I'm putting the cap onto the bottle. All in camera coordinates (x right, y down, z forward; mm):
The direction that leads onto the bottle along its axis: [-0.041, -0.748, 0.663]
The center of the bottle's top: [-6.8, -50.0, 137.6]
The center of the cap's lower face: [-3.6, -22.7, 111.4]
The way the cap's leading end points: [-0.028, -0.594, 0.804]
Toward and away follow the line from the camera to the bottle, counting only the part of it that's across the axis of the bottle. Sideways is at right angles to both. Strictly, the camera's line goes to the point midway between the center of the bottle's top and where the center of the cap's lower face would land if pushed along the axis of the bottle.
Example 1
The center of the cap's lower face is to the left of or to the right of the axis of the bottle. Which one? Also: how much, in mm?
1.7 mm right
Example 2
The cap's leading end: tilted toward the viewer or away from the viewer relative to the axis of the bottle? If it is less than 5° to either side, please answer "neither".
Away
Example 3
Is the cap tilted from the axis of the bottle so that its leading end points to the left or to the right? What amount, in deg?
1° right
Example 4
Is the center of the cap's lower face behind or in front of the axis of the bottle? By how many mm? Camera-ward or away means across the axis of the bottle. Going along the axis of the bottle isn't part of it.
1.6 mm in front
